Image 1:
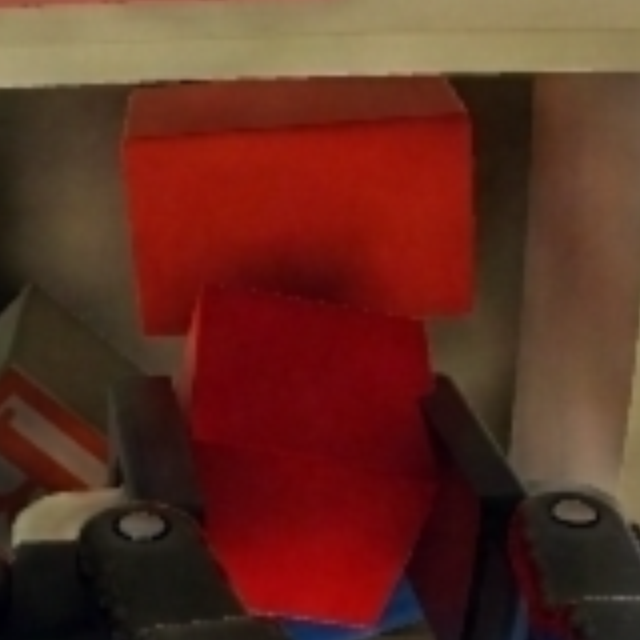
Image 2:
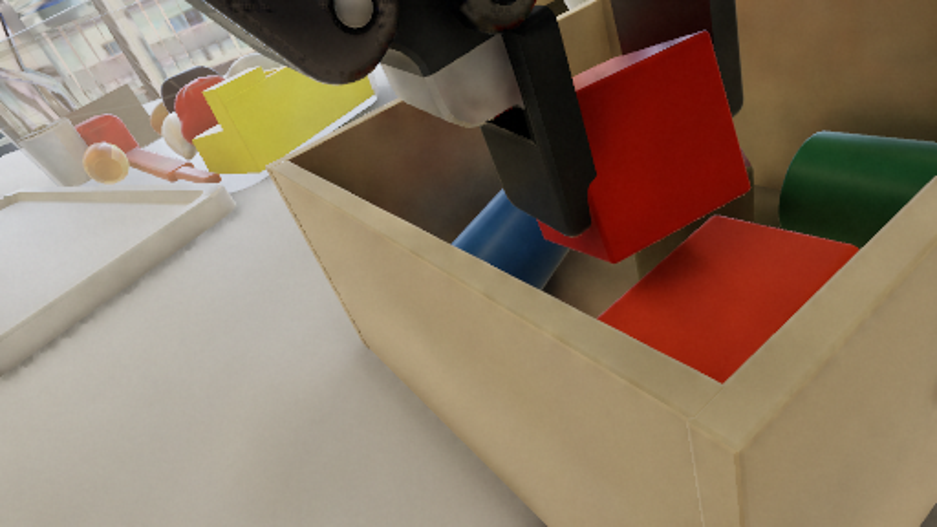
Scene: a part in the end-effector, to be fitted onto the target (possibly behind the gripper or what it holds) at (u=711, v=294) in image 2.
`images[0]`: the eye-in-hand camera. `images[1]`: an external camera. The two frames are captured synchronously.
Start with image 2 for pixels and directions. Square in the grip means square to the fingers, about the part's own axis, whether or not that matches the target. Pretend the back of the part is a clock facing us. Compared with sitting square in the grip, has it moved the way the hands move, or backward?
It has moved the way the hands move, 6°.
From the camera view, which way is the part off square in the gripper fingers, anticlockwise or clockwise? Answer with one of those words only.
clockwise
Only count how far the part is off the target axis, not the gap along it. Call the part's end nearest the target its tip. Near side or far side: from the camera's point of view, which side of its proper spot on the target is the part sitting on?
Far side
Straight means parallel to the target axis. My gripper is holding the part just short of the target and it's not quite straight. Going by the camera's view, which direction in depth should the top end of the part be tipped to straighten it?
Toward the camera
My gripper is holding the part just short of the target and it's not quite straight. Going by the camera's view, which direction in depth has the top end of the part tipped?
Away from the camera
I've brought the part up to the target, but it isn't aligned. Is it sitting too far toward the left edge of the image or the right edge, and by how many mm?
The left edge, 11.0 mm
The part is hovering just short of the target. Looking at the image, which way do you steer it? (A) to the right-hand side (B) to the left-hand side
A
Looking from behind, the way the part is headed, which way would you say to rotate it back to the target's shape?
Counterclockwise.
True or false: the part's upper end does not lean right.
true
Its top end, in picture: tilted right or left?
left
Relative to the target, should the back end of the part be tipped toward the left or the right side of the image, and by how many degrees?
Toward the right side, 9 degrees
